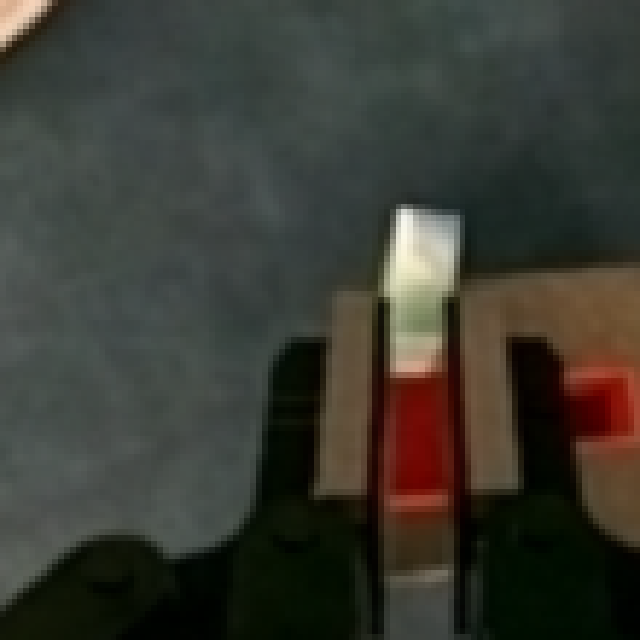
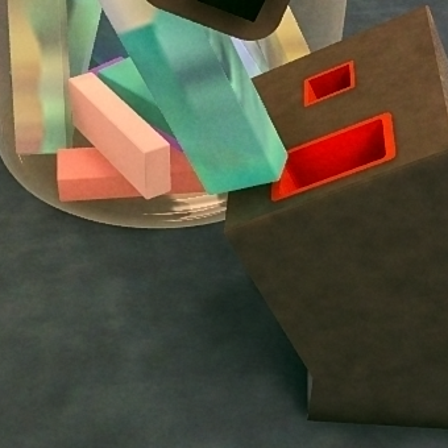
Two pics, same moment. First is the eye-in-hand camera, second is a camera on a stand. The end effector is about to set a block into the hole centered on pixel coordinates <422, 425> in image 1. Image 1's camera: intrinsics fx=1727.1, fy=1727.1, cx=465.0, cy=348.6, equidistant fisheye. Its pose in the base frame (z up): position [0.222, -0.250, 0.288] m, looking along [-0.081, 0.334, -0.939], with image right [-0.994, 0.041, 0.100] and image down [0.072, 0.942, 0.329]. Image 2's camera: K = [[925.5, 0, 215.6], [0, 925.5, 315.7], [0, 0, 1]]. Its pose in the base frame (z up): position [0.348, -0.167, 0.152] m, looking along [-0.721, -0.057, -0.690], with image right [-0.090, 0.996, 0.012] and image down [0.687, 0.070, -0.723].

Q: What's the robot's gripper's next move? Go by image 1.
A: Turn the block 12 degrees anticlockwise, as seen from its back end. Shift the block 2.9 mm to the right and 14.5 mm toward the bottom of the picture. Then guide it straight in.
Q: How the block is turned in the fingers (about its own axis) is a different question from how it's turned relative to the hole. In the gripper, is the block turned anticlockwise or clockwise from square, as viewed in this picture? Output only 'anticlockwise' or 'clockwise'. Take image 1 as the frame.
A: clockwise
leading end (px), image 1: (404, 321)
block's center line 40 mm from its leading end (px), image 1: (422, 274)
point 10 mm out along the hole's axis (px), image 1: (426, 417)
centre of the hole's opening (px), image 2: (331, 156)
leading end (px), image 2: (248, 176)
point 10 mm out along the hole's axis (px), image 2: (308, 111)
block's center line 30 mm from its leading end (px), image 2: (171, 31)
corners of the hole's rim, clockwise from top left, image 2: (281, 156), (382, 117), (386, 156), (279, 195)
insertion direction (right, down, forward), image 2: [0.45, 0.67, 0.58]
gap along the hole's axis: 2.9 mm
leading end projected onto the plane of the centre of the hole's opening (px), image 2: (255, 189)
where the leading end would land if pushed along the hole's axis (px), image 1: (403, 324)
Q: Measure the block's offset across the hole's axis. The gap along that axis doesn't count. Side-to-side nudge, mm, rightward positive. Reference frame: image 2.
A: 14.5 mm
